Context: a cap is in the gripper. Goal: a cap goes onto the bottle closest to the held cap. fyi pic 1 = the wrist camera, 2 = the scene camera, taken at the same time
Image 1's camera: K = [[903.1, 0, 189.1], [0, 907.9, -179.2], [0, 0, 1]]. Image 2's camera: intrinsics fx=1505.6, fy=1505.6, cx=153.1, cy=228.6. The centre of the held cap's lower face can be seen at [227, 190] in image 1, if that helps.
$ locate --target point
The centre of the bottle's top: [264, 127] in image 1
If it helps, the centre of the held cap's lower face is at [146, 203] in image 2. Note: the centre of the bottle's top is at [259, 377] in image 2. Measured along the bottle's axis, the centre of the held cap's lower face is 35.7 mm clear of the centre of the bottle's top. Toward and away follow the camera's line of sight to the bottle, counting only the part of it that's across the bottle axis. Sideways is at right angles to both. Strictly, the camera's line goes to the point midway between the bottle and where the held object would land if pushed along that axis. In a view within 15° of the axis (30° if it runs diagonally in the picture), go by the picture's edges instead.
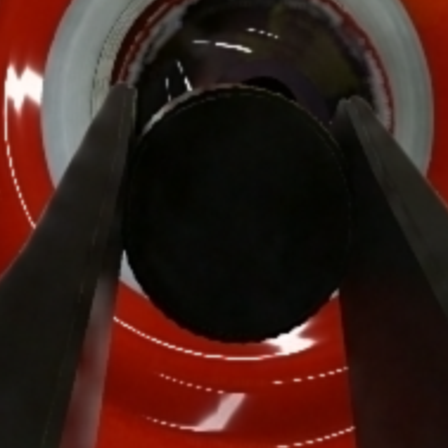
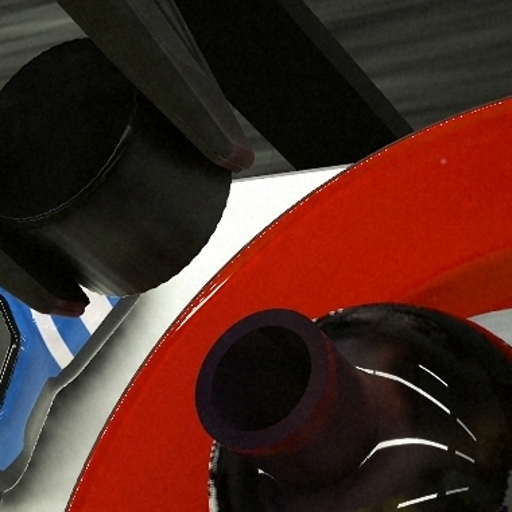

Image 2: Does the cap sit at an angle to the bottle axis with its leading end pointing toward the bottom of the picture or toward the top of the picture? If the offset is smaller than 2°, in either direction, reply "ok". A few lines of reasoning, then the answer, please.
Leading end at [146, 203]
20 mm back along its center line: [50, 131]
If it were straight, that would be at [54, 123]
The difference has a component of 8.6 px toward the bottom of the picture
At about 8.3 px/mm, that's 8.6 / 8.3 = 1.0 mm
Its back end leans asin(1.0 / 20) = 3° that way, so its leading end points toward the top of the picture
Final answer: Up
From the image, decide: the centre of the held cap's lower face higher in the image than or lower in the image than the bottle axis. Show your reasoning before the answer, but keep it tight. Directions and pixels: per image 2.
Leading end at [146, 203], bottle at [259, 377]
Gap along the axis ≈ 35.7 mm
Pushed straight on, it lands at [281, 321]
Its miss has a component of 57.0 px toward the top of the picture
Scale that way ≈ 6.89 px/mm
Offset = 57.0 / 6.89 = 8.3 mm
Final answer: Higher
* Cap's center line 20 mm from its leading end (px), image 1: [240, 209]
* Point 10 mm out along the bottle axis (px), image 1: [269, 131]
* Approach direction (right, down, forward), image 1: [0.02, 0.26, 0.97]
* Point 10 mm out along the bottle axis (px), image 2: [224, 348]
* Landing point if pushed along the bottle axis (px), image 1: [222, 161]
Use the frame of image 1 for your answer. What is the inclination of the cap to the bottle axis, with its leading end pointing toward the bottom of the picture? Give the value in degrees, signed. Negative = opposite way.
2
